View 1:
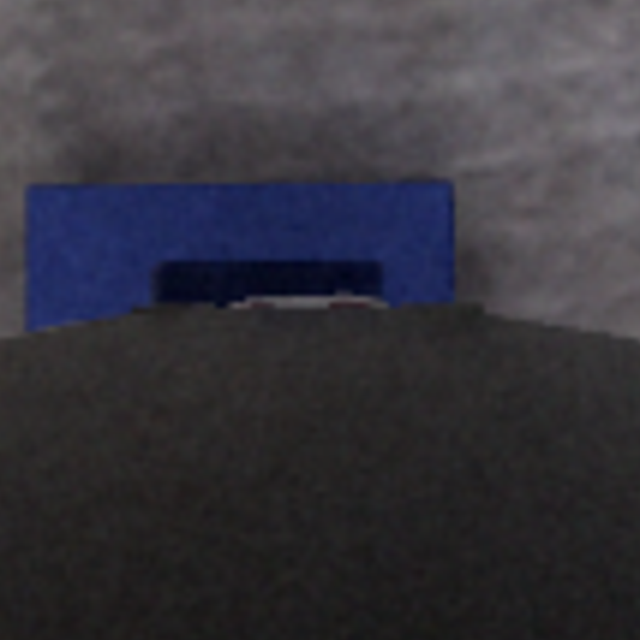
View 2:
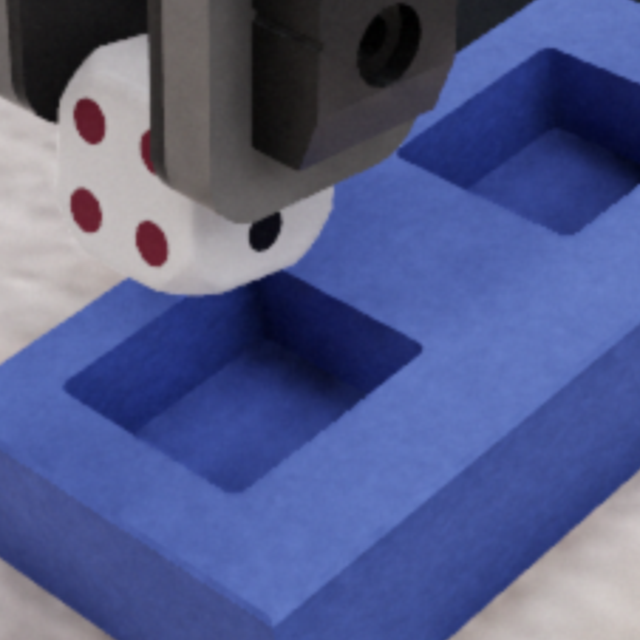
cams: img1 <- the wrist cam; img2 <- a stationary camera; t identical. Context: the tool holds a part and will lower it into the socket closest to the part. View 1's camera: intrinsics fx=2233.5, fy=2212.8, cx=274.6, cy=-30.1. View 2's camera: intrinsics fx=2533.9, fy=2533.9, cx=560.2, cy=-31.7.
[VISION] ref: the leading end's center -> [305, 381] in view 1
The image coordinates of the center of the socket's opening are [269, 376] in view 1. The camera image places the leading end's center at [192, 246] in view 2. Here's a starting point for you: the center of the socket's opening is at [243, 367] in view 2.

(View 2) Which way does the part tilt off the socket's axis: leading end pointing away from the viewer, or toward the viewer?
Toward
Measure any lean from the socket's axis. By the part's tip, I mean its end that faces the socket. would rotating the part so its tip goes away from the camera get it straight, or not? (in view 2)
yes
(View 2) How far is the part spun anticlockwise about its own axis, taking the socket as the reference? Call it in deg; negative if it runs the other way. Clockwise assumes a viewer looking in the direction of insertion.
2
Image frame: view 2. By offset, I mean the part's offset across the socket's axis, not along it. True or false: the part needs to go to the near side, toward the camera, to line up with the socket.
True
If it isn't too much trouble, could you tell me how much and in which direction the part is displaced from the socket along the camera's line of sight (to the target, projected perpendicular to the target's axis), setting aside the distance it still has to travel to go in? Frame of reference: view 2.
2.6 mm away from the camera
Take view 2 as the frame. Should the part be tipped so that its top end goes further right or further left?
left
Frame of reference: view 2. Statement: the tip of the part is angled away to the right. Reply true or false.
false
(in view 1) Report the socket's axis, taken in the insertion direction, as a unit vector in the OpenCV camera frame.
[0.01, 0.12, 0.99]
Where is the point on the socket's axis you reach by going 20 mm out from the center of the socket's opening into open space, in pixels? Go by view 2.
[205, 172]
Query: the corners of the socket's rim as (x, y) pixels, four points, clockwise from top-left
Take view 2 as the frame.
[56, 387], [250, 252], [429, 347], [235, 498]
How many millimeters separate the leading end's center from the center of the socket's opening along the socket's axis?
11.2 mm
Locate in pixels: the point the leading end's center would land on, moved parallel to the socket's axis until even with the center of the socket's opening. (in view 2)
[213, 353]
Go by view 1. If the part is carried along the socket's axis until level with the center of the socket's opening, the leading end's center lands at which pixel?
[305, 373]
